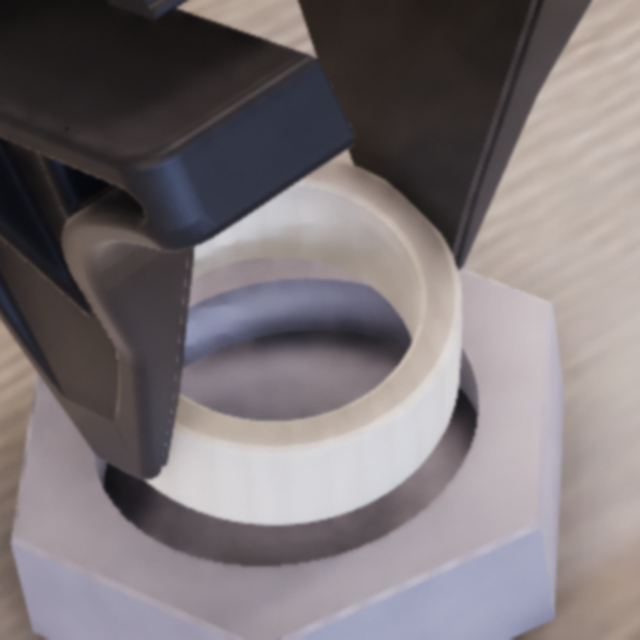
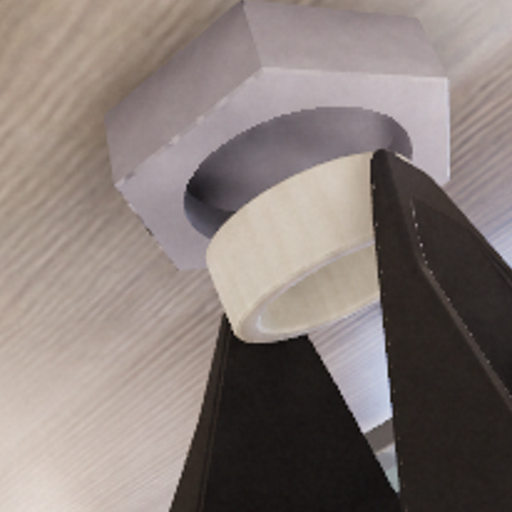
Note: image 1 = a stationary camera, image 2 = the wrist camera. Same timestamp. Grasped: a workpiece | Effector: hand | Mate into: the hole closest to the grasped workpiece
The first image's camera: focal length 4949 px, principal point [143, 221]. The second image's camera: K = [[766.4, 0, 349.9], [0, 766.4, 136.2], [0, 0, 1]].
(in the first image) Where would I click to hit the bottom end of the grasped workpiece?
[275, 372]
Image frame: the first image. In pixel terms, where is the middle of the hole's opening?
[284, 418]
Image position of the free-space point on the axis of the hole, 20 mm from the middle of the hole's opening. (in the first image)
[261, 298]
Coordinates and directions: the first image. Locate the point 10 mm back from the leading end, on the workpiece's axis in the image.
[275, 321]
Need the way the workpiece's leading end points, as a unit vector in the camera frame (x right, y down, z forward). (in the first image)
[0.03, 0.60, 0.80]
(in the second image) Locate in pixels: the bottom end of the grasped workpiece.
[312, 217]
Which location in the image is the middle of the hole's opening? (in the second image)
[301, 184]
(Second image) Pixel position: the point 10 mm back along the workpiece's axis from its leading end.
[334, 264]
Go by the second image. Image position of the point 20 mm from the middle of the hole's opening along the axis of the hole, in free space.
[330, 274]
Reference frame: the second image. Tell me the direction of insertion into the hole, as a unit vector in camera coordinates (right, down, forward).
[-0.29, -0.77, 0.56]
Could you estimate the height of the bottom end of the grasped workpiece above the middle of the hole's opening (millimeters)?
7.8 mm
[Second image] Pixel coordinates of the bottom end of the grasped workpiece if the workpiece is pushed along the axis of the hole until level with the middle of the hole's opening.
[301, 184]
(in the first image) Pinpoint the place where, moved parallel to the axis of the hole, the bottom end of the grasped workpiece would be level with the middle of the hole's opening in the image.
[284, 418]
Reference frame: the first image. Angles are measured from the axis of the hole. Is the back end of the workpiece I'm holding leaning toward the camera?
Yes.
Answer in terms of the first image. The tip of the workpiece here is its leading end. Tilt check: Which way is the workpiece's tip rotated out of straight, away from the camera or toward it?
The tip is rotated 10° away from the camera.
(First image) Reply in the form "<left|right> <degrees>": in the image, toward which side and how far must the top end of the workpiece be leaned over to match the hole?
left 6
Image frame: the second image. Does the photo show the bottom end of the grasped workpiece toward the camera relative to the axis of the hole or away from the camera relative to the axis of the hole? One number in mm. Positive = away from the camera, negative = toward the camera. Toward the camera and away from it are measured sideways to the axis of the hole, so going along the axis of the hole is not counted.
0.0
